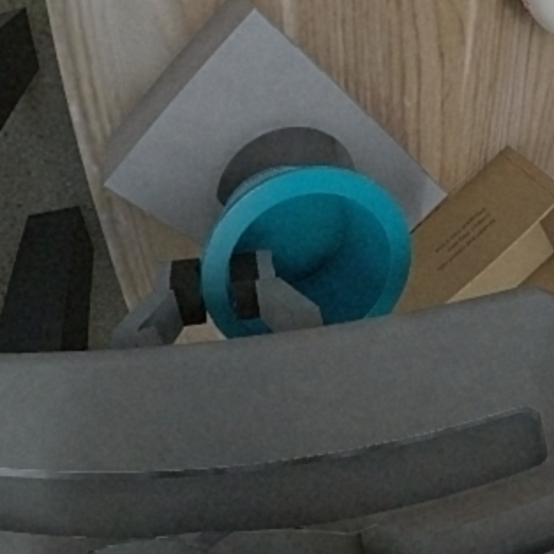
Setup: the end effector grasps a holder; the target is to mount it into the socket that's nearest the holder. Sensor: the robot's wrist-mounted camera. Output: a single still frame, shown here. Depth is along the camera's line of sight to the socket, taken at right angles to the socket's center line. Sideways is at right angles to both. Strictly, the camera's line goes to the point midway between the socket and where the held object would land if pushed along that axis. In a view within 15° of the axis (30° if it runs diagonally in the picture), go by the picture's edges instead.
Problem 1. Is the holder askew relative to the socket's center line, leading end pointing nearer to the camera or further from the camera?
Further
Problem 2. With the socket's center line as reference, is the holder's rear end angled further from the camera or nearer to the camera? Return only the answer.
Nearer
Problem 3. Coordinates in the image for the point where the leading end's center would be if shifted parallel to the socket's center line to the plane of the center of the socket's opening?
(273, 203)
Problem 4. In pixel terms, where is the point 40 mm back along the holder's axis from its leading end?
(310, 271)
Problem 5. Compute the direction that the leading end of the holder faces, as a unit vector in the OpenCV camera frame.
[-0.20, -0.26, 0.94]
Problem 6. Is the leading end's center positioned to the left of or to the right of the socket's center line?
Left
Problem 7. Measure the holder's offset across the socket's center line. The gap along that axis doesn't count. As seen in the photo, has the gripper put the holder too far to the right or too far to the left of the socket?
It has put it too far to the left.
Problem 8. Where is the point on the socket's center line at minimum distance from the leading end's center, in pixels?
(301, 217)
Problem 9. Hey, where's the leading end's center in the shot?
(284, 228)
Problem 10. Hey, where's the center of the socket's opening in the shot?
(288, 193)
